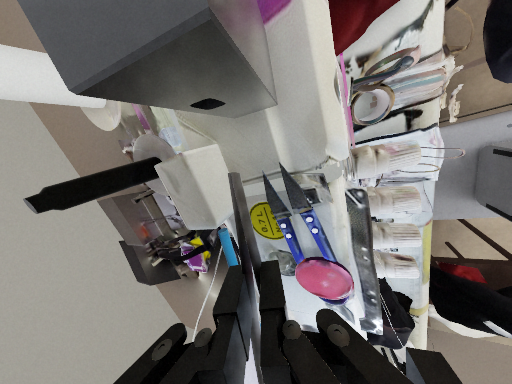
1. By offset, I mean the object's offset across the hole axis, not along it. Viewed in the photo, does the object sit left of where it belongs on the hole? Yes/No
No

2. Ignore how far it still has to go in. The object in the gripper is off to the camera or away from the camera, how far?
Away from the camera, 2.0 mm.

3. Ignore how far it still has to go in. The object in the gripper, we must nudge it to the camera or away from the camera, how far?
To the camera, 2.0 mm.

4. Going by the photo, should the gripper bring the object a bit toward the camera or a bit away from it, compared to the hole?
A bit toward the camera, 2.0 mm.

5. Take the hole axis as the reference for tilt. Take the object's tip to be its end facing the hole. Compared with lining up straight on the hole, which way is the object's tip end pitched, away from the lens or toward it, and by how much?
Away from the lens, 18°

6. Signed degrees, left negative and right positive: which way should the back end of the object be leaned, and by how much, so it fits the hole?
+6°
